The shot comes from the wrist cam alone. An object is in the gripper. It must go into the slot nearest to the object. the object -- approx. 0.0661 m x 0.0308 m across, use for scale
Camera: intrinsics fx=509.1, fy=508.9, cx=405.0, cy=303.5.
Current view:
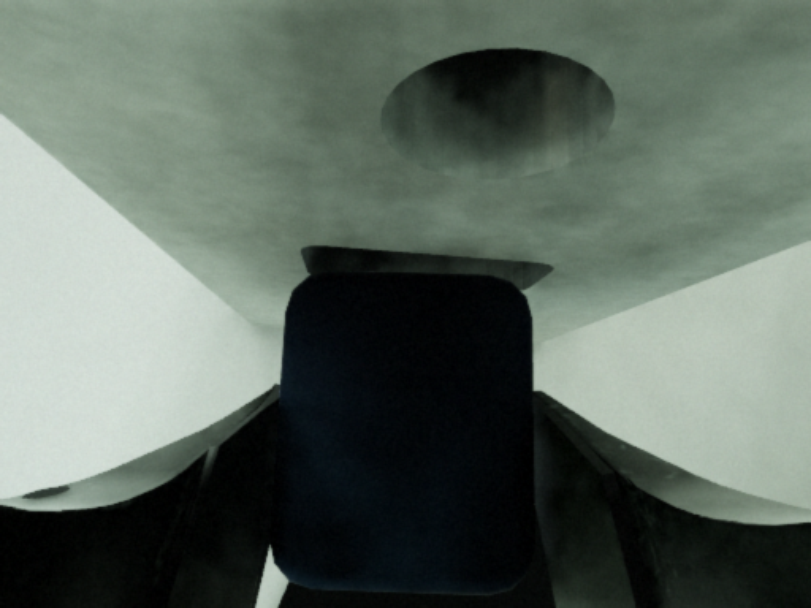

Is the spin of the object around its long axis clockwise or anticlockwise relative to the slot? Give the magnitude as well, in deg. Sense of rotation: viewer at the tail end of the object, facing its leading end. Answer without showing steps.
6° anticlockwise
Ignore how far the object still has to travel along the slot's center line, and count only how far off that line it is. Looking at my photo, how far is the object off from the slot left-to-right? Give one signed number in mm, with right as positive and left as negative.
-4.0 mm
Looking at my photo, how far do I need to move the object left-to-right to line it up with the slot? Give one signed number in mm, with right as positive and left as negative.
+4.0 mm
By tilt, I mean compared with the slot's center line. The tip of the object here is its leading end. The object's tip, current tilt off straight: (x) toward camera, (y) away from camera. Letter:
x
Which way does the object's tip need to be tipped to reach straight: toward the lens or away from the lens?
Away from the lens, by 3°.
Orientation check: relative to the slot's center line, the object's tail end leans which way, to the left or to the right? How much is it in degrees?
1° right
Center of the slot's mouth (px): [424, 271]
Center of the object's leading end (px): [409, 279]
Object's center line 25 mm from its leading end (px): [407, 366]
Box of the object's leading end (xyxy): [309, 266, 511, 291]
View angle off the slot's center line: 74°
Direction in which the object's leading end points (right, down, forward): [0.03, -0.99, 0.17]
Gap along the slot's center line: 1.6 mm
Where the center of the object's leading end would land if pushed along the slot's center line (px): [410, 274]
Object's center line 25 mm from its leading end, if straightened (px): [405, 366]
